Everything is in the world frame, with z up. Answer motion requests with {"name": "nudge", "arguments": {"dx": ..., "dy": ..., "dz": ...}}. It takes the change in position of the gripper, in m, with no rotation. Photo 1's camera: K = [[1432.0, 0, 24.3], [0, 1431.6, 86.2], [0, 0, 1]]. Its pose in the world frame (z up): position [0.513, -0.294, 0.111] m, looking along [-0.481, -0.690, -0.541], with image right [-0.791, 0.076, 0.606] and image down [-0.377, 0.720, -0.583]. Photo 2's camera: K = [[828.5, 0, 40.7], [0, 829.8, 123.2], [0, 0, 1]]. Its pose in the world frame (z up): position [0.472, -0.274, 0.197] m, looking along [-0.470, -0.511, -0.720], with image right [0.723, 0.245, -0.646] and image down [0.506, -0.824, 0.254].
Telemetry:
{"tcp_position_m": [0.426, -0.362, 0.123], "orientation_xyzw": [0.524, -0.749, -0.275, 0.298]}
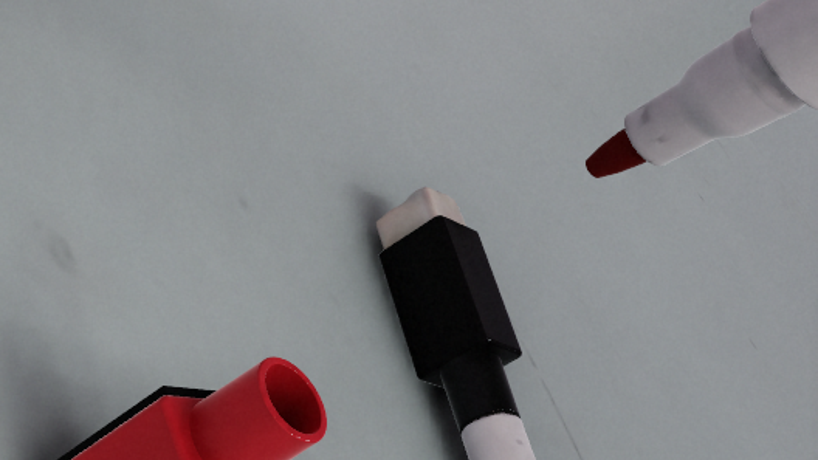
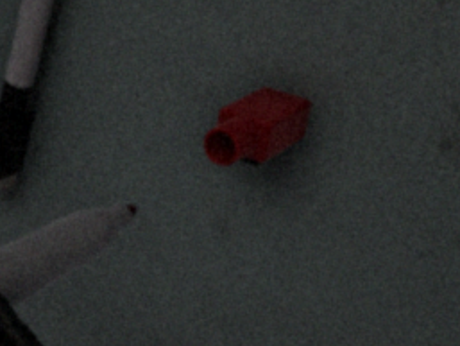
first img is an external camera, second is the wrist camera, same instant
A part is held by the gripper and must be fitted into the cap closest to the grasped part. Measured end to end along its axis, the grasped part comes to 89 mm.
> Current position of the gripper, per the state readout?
[0.426, -0.362, 0.123]
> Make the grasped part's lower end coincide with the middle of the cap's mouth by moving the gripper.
{"name": "nudge", "arguments": {"dx": -0.002, "dy": 0.002, "dz": -0.037}}
